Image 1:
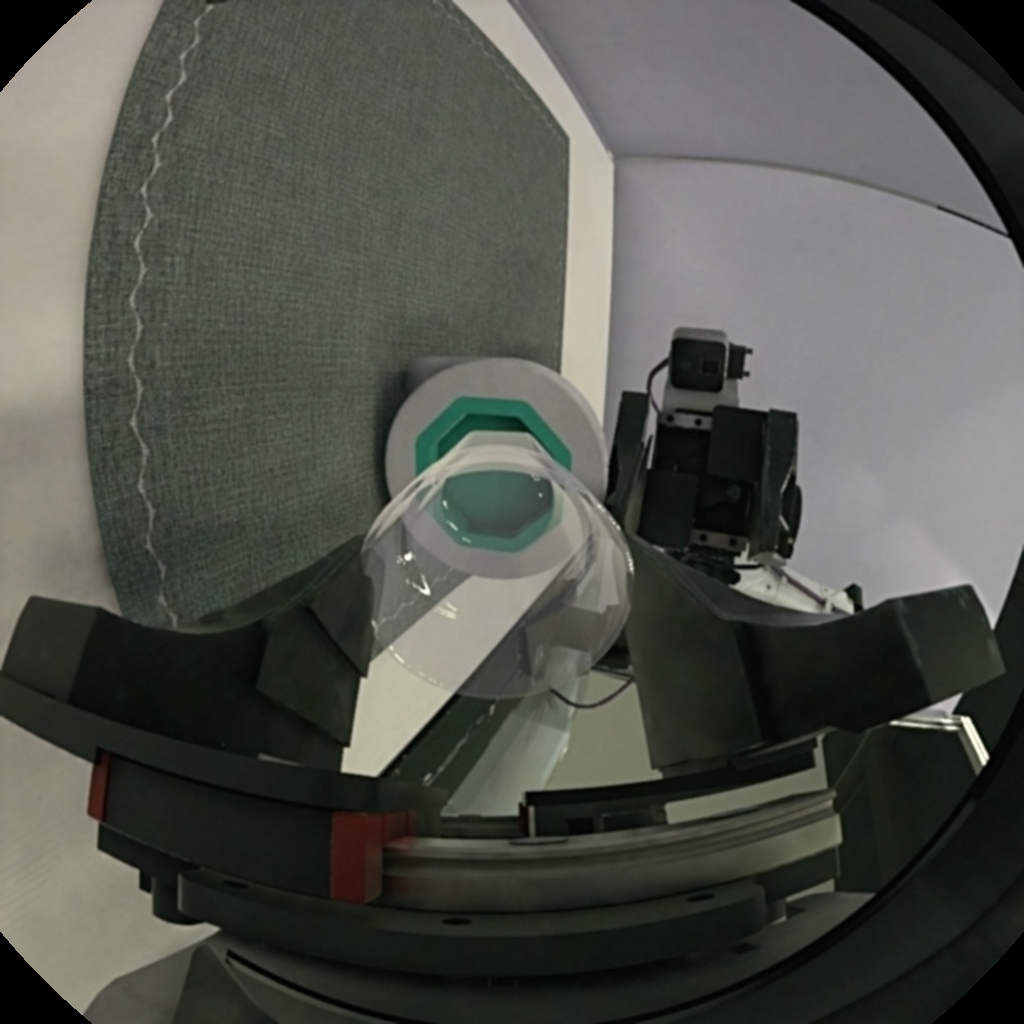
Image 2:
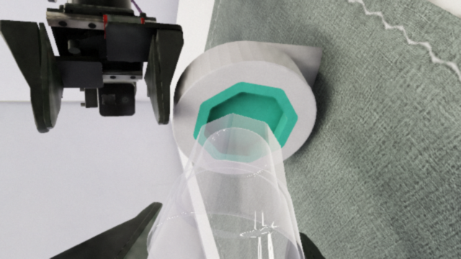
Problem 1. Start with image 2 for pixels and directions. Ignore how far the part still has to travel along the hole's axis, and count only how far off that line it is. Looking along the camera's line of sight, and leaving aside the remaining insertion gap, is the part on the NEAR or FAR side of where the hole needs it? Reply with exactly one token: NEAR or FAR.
NEAR
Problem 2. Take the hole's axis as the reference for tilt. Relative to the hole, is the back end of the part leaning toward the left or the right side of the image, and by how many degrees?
Toward the left side, 12 degrees
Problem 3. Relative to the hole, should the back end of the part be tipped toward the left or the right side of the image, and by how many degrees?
Toward the right side, 12 degrees
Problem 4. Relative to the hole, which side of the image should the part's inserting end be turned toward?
Left
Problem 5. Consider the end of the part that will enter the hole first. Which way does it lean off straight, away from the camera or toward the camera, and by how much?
Away from the camera, 5°
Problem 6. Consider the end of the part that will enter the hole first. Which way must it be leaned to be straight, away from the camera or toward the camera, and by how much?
Toward the camera, 5°
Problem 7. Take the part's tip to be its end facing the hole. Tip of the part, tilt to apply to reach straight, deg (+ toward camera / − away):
5°
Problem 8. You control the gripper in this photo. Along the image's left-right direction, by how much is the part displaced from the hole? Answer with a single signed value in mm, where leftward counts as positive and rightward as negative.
+10.3 mm
